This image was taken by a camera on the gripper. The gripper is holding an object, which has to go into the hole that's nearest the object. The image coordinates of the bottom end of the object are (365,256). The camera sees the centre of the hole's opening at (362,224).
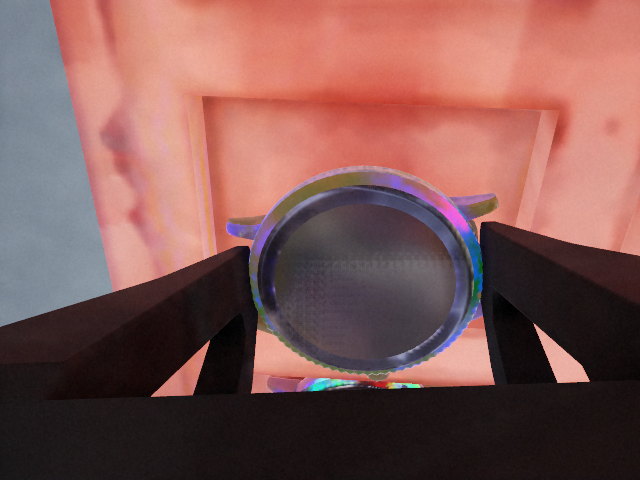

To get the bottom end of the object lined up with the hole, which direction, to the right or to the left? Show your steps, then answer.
Leading end at (365,256), hole at (362,224)
Gap along the axis ≈ 10.2 mm
Pushed straight in, it lands at (367,224)
Its miss has a component of 5.0 px to the right
Scale that way ≈ 4.9 px/mm
Offset = 5.0 / 4.9 = 1.0 mm
Final answer: left

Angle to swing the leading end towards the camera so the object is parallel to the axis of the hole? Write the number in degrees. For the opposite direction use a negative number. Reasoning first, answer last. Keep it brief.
Leading end at (365,256)
10 mm back along its center line: (364,283)
If it were straight, that would be at (364,291)
The difference has a component of 7.8 px nearer to the camera
At about 4.06 px/mm, that's 7.8 / 4.06 = 1.9 mm
Its rear end leans asin(1.9 / 10) = 11° that way, so its leading end points further from the camera
Final answer: 11
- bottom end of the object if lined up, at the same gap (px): (360,256)
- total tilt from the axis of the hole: 11°
